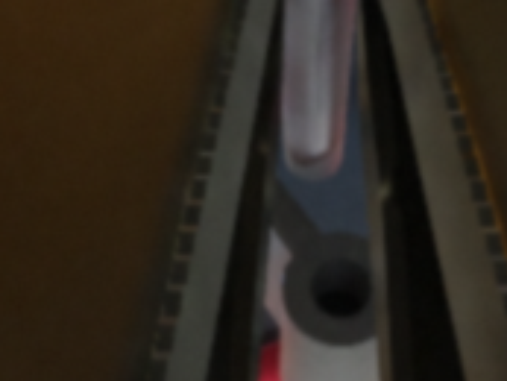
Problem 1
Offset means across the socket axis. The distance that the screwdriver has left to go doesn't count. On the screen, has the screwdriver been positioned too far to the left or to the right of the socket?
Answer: It has been positioned too far to the left.
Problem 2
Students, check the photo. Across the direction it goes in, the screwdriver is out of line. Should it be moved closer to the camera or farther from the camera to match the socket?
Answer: Closer
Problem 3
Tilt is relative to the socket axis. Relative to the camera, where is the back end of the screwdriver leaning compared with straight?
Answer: Toward the camera
